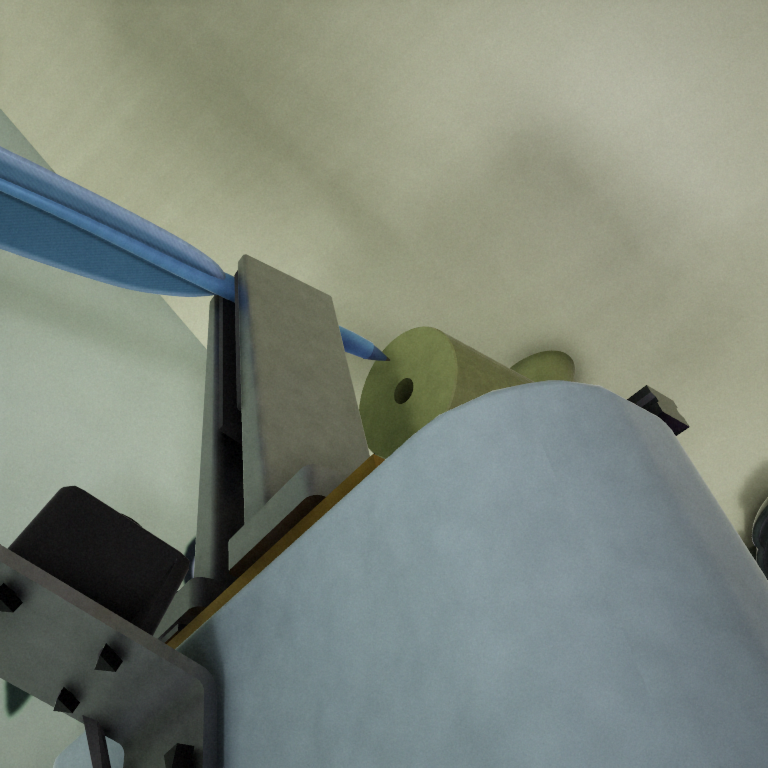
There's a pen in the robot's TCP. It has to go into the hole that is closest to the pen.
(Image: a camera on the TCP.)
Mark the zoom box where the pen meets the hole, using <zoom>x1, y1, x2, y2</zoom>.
<zoom>340, 310, 450, 420</zoom>
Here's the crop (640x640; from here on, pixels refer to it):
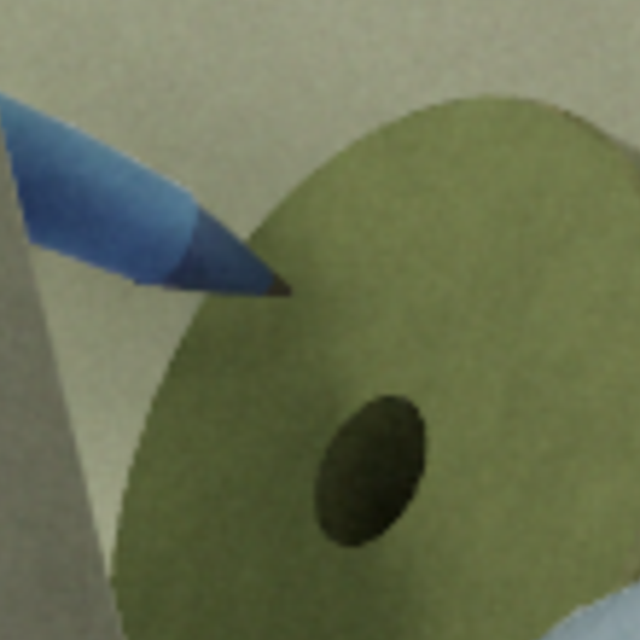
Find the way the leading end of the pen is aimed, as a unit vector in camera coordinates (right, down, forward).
[0.79, 0.32, 0.53]
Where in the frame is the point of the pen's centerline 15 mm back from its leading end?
(74, 198)
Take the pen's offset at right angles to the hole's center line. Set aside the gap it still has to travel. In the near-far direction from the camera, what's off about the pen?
It's too far from the camera.
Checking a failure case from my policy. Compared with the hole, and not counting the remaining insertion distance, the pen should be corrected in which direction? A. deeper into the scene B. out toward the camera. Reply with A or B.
B
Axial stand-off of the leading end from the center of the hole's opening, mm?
6.8 mm
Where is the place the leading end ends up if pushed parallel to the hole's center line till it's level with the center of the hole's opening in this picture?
(378, 334)
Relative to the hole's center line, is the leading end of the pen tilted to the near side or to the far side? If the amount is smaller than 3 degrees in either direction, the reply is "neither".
Near side
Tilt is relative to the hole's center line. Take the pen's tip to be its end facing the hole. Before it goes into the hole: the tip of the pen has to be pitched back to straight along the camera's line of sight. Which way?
Away from the lens
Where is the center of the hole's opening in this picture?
(370, 470)
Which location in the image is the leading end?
(290, 293)
